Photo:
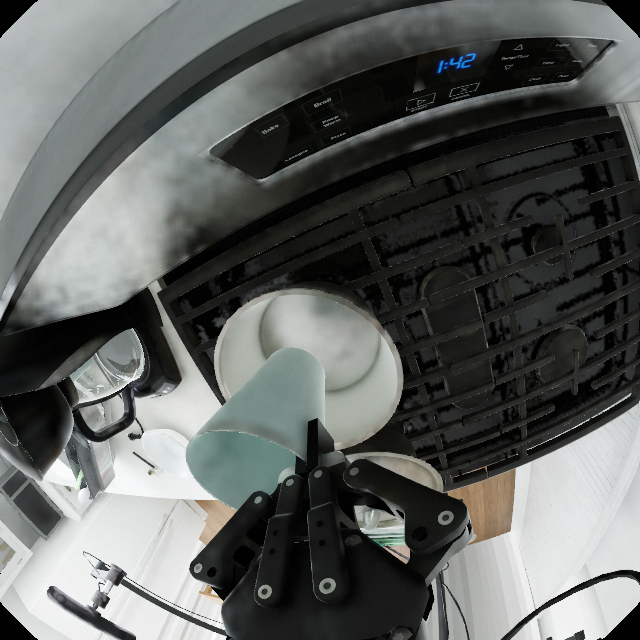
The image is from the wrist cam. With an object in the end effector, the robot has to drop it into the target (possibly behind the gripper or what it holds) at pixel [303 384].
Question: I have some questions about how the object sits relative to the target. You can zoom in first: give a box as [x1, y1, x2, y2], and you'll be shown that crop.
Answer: [90, 190, 420, 520]
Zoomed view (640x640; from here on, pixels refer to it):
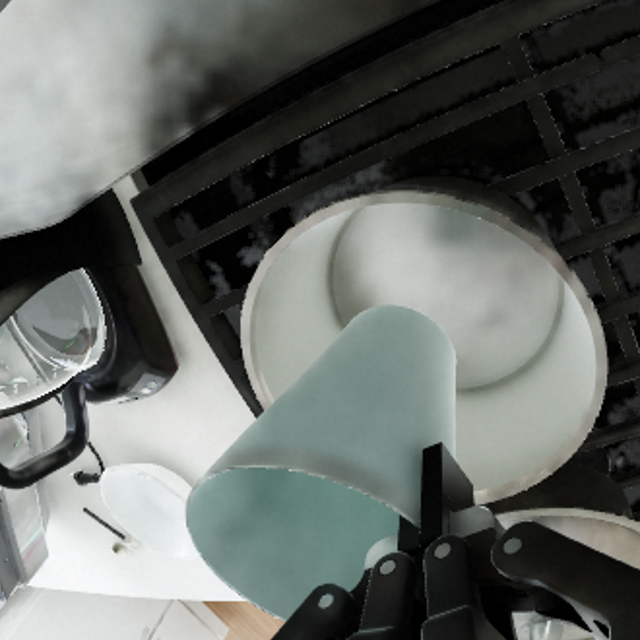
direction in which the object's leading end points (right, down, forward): [0.14, -0.37, 0.92]
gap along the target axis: 3.3 mm

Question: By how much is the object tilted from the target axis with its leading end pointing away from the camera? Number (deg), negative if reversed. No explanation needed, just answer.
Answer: -0.6
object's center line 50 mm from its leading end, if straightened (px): [372, 415]

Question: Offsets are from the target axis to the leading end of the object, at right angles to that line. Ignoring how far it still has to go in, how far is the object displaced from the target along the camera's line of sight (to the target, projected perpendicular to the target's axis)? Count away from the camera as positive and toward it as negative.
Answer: -11.2 mm

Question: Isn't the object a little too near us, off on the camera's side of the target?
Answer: Yes
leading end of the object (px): [398, 353]

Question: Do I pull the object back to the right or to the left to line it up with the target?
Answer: right
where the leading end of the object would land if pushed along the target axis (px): [400, 350]
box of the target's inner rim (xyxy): [250, 202, 596, 502]
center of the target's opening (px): [414, 376]
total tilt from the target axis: 0.8°
